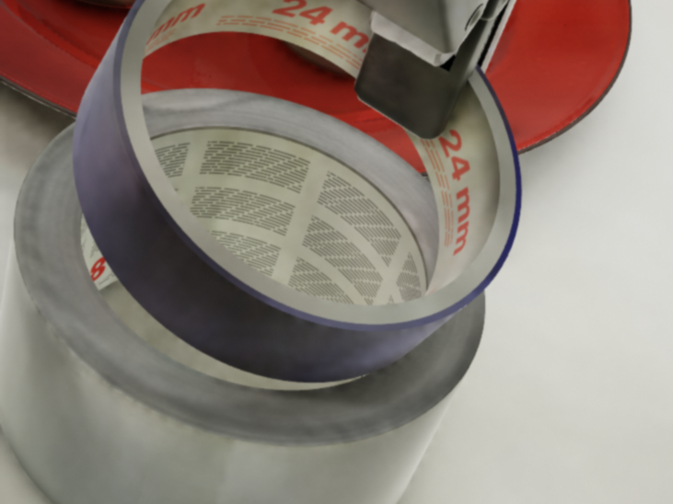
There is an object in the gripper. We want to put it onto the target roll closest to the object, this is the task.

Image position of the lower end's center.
(277, 186)
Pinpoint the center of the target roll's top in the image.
(260, 247)
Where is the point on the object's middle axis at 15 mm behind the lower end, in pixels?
(308, 150)
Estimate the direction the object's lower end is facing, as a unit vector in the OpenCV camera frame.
[-0.45, 0.44, 0.78]
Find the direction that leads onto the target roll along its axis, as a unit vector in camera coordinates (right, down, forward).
[-0.28, 0.68, 0.68]
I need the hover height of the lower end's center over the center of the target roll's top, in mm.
17.2
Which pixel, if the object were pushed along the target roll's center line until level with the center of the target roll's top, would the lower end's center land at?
(258, 243)
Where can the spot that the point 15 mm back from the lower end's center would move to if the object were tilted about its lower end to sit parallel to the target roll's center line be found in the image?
(296, 133)
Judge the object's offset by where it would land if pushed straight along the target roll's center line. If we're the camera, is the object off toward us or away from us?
away from us
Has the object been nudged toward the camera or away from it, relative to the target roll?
Away from it
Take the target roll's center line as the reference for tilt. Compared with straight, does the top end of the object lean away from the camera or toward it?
toward
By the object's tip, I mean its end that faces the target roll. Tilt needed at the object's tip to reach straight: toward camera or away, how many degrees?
Toward, 12°
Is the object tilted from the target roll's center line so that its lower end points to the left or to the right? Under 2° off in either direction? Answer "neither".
Left
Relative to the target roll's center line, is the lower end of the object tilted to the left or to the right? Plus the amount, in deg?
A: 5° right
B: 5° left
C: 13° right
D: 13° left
D
